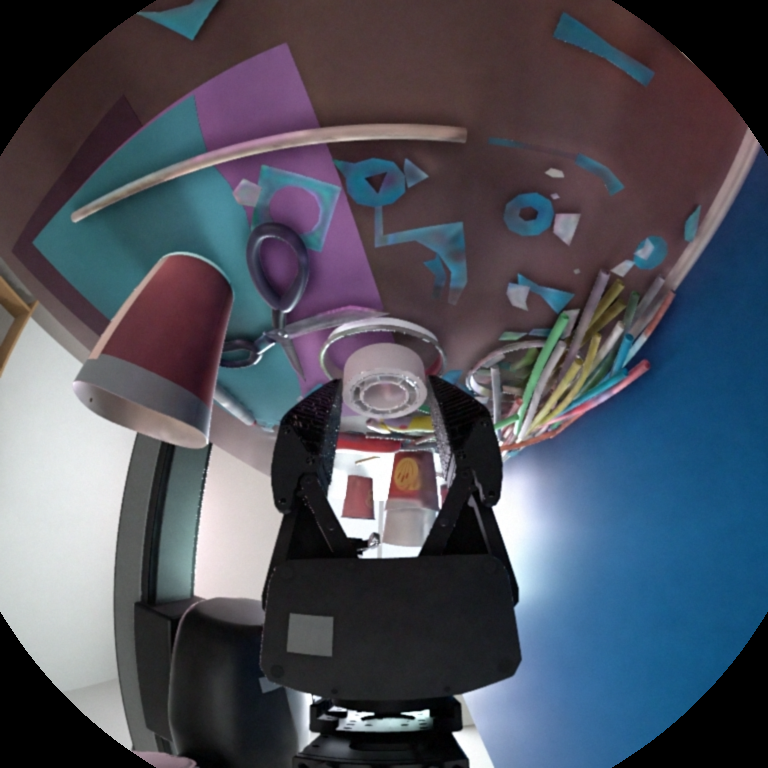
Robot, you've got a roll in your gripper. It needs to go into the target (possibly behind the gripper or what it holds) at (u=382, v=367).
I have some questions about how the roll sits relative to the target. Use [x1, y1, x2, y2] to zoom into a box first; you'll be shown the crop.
[260, 230, 490, 460]
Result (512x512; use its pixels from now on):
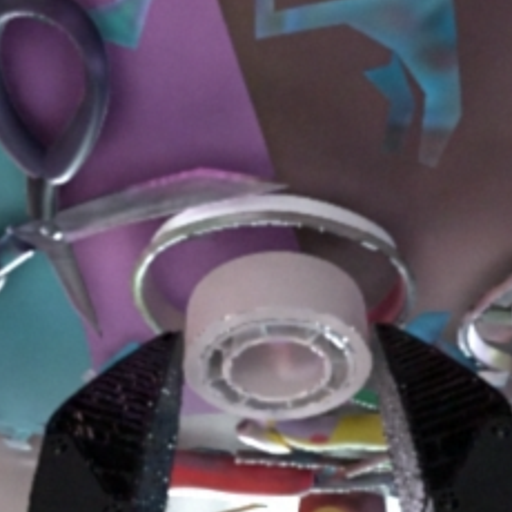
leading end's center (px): (276, 315)
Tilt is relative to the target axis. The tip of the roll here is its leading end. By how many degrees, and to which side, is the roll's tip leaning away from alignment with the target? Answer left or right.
3 degrees, left
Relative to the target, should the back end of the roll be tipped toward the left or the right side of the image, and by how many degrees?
Toward the left side, 3 degrees
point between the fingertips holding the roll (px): (276, 326)
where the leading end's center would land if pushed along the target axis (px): (276, 298)
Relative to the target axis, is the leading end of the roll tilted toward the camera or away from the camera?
away
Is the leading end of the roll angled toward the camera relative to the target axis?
no
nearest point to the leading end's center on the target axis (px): (272, 321)
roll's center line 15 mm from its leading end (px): (277, 355)
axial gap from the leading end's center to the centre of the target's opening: 6 mm
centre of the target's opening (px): (273, 305)
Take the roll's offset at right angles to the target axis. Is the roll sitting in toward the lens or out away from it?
in
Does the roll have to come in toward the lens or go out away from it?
out
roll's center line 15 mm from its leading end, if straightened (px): (274, 360)
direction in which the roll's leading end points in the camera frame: [-0.02, -0.78, 0.63]
